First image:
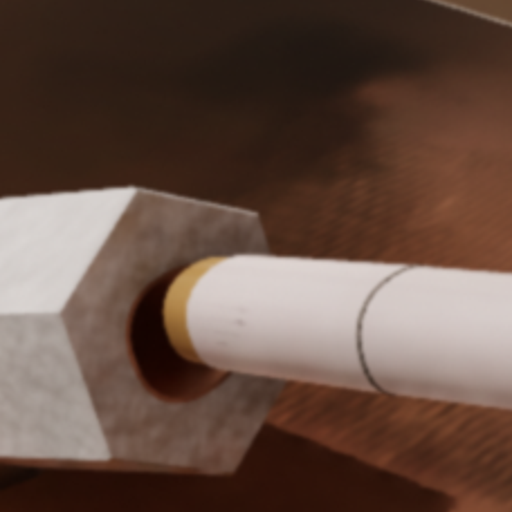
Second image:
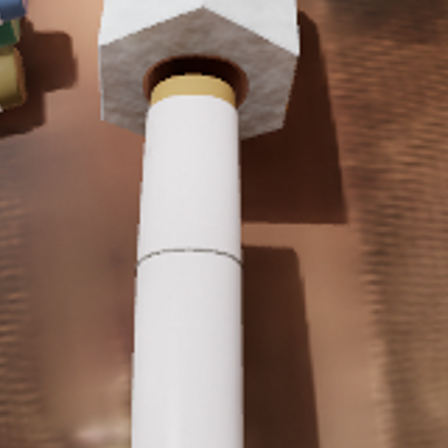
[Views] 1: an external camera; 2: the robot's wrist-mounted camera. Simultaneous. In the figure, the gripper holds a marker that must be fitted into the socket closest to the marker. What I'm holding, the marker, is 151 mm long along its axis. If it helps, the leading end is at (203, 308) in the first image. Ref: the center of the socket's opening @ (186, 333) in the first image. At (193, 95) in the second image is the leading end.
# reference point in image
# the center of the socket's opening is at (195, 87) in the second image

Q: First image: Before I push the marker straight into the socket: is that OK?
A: No. Swing the marker's tail end 5° toward the top of the picture and 3° nearer to the camera, pivoting on its leading end. Move the marker 3.1 mm toward the bottom of the picture and 1.7 mm further from the camera. Then slide it straight in.
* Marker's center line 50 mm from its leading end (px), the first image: (495, 339)
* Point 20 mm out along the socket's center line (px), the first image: (287, 331)
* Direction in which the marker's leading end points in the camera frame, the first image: [-0.74, -0.10, 0.67]
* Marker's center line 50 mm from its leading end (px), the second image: (188, 352)
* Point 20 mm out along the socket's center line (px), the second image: (192, 165)
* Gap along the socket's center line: 5.9 mm
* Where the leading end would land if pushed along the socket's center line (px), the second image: (194, 73)
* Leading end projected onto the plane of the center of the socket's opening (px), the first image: (175, 309)
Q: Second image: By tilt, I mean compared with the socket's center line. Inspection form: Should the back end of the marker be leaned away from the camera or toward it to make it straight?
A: The back end should be leaned 6° toward the camera.
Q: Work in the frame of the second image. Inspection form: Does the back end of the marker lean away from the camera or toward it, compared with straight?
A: The back end leans 6° away from the camera.
